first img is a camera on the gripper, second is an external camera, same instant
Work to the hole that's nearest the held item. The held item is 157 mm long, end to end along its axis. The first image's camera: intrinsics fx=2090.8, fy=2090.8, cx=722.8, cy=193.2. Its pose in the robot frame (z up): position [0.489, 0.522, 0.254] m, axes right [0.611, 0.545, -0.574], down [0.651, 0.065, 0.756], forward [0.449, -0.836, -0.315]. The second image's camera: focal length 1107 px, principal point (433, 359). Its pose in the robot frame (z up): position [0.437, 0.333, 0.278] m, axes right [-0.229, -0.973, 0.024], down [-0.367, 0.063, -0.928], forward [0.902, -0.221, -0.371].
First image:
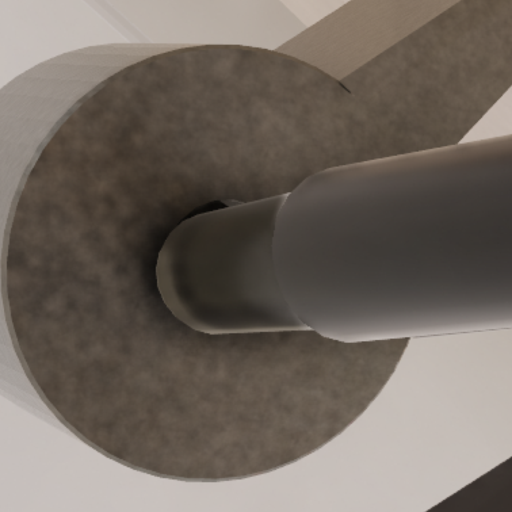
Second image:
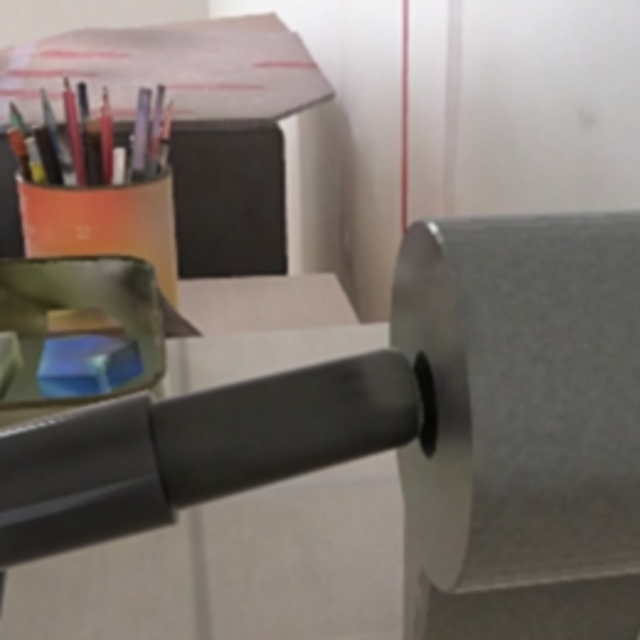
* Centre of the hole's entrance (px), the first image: (227, 264)
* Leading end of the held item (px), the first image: (201, 276)
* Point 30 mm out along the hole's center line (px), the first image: (334, 293)
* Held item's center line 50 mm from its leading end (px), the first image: (450, 241)
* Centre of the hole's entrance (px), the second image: (424, 404)
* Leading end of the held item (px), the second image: (416, 390)
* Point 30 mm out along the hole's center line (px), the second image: (186, 422)
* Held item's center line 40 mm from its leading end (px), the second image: (97, 473)
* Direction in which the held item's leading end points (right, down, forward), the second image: [0.96, -0.25, 0.16]
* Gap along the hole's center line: 1.5 mm
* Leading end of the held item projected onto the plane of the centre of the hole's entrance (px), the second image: (428, 389)
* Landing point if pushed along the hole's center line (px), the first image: (196, 274)
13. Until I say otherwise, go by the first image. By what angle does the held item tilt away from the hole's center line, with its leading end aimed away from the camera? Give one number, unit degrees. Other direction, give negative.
-4
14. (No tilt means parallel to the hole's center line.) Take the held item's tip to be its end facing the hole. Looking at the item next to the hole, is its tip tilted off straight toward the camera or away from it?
Its tip is tilted off toward the camera.
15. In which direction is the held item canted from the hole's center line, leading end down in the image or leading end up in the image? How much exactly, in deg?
Down, 10 deg
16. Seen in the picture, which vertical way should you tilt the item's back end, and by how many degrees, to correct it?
Down, 10°
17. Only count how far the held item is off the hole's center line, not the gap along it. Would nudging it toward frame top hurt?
No
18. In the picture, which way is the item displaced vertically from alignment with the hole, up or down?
Down
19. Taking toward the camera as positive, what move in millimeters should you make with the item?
-3.0 mm
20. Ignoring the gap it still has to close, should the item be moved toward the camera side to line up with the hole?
No
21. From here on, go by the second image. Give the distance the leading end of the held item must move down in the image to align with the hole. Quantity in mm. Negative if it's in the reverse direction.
1.9
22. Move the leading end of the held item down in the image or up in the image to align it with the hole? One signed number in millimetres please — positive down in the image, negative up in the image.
1.9
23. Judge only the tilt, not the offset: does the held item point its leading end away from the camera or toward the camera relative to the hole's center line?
Toward
